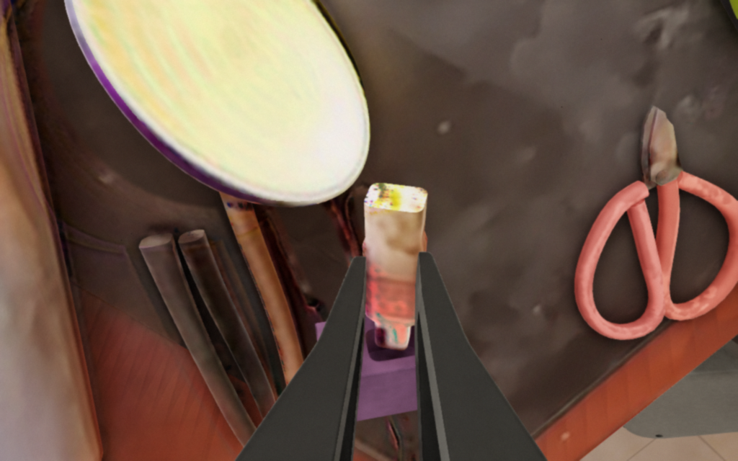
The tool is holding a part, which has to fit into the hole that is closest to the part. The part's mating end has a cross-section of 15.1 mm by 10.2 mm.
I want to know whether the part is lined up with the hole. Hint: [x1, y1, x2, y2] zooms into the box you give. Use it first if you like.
[270, 170, 460, 360]
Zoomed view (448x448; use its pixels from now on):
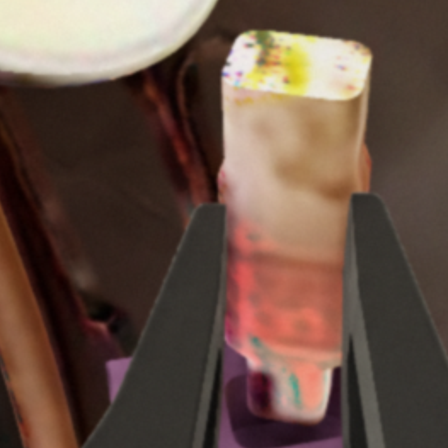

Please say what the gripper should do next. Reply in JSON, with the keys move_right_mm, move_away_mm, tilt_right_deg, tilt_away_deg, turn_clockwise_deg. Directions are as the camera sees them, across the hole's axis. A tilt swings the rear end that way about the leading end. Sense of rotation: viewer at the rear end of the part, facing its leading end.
{"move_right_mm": 0.2, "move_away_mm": 0.1, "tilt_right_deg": 0, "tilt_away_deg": 0, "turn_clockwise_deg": -24}

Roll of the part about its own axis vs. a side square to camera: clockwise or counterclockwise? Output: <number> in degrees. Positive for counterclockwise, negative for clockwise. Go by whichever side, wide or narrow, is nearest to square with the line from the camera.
-11

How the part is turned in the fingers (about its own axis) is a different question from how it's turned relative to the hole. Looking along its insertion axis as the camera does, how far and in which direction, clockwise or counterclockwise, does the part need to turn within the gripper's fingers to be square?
It needs to turn 11° counterclockwise in the fingers.

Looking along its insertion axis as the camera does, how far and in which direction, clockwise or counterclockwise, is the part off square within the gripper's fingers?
It's 11° clockwise off square in the fingers.
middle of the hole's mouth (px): [291, 404]
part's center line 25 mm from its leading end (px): [291, 272]
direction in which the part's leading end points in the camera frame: [0.03, 0.75, 0.66]
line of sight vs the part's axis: 37°
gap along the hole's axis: 3.0 mm
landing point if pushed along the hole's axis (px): [290, 405]
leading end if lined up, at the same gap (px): [291, 391]
